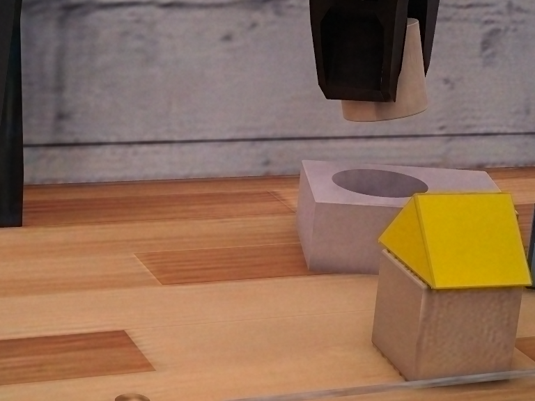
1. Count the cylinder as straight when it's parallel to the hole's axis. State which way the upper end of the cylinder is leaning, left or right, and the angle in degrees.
Left, 13 degrees
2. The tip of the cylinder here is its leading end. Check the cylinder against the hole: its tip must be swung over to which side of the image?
Left
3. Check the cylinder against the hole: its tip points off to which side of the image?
Right
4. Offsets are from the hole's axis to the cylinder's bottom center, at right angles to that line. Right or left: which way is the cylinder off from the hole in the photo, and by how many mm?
Left, 0.7 mm
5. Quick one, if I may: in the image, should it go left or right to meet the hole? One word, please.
right
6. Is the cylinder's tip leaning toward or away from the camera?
It's leaning toward the camera.
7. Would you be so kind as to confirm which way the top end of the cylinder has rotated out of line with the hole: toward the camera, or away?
Away
